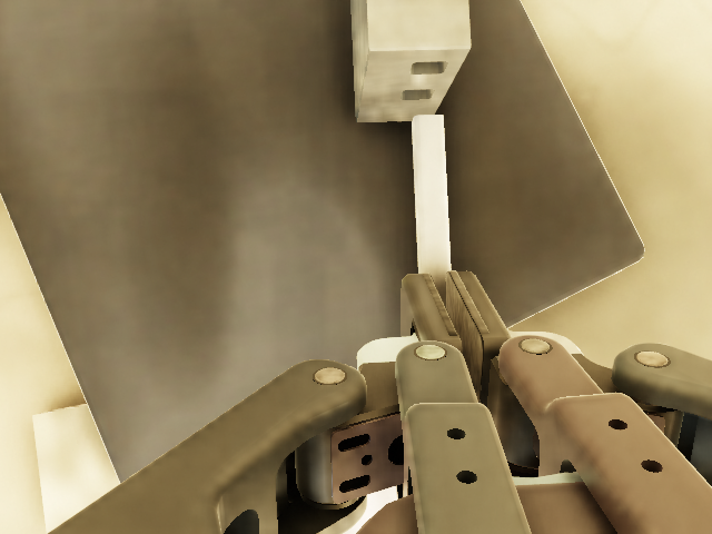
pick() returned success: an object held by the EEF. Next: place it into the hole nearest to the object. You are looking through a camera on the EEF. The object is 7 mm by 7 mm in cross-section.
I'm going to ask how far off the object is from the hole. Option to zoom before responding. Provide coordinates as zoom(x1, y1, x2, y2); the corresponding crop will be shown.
zoom(340, 40, 530, 230)
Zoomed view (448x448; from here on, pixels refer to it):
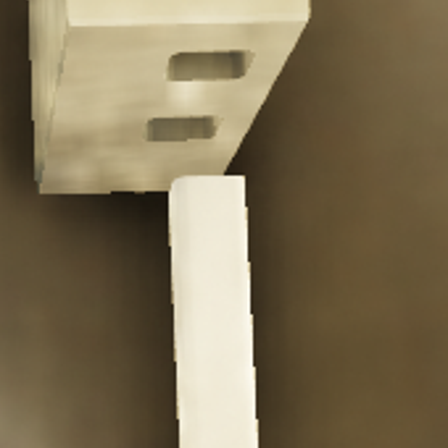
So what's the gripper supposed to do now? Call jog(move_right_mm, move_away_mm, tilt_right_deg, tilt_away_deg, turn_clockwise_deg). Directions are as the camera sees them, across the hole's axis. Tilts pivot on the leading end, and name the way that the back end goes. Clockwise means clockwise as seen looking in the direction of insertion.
jog(-2.1, -0.1, 0, 0, 0)
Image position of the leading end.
[205, 186]
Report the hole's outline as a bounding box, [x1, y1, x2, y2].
[139, 115, 225, 141]
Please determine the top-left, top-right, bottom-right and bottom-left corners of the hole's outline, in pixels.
[148, 117], [225, 115], [213, 139], [139, 141]
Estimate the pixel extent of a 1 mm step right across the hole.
9.9
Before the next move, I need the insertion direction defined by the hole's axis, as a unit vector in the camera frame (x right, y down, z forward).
[-0.04, -1.00, 0.08]
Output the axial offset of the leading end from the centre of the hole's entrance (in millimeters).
6.1
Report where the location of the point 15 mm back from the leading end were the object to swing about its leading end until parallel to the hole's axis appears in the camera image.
[213, 331]
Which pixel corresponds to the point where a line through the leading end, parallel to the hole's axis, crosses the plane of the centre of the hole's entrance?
[202, 127]
